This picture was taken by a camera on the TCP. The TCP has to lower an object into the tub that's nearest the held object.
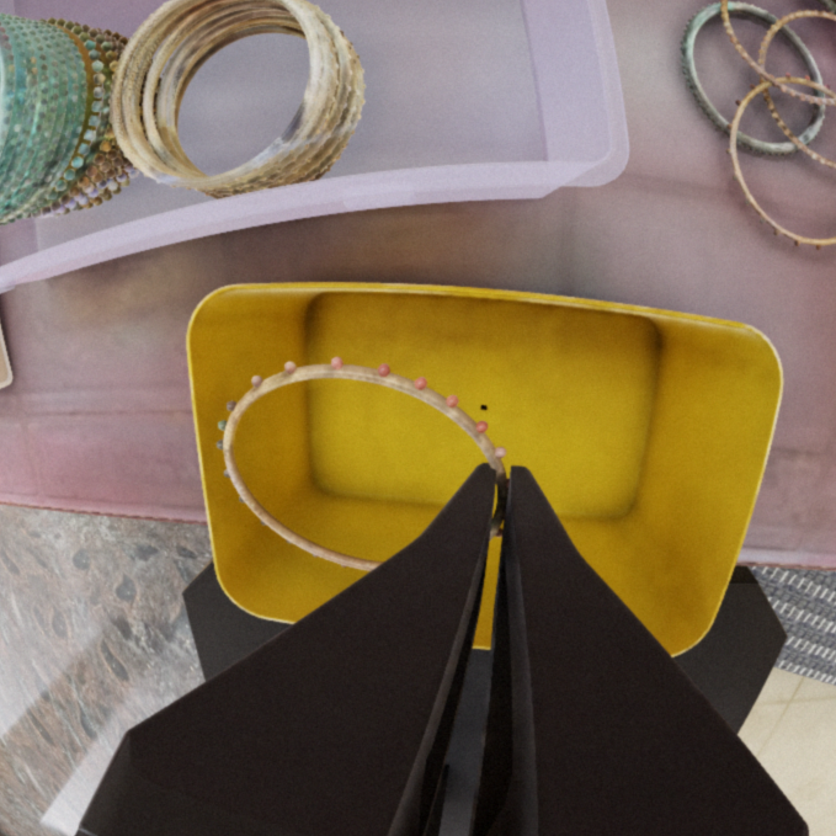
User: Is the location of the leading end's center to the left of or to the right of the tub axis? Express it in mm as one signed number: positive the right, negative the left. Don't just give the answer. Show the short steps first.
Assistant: Leading end at [361, 481], tub at [478, 493]
Gap along the axis ≈ 11.3 mm
Pushed straight in, it lands at [373, 460]
Its miss has a component of 110.1 px to the left
Scale that way ≈ 4.83 px/mm
Offset = 110.1 / 4.83 = 22.8 mm
Final answer: -22.8

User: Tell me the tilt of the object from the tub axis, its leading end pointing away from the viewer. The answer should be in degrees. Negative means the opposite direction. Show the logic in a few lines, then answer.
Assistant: If it were straight, the object would be seen about 27° from end-on
It's seen about 50° from end-on
Its tail end leans 50 - 27 = 23° away from the viewer, so its leading end points toward the viewer
Final answer: -23

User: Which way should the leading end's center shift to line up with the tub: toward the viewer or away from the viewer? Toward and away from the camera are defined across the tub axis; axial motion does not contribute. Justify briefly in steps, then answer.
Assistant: Leading end at [361, 481], tub at [478, 493]
Gap along the axis ≈ 11.3 mm
Pushed straight in, it lands at [373, 460]
Its miss has a component of 4.8 px toward the viewer
Scale that way ≈ 4.42 px/mm
Offset = 4.8 / 4.42 = 1.1 mm
Final answer: away

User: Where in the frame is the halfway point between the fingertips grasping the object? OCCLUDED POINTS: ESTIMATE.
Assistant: [500, 492]

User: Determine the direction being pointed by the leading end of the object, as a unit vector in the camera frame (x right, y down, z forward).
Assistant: [0.25, -0.72, 0.64]
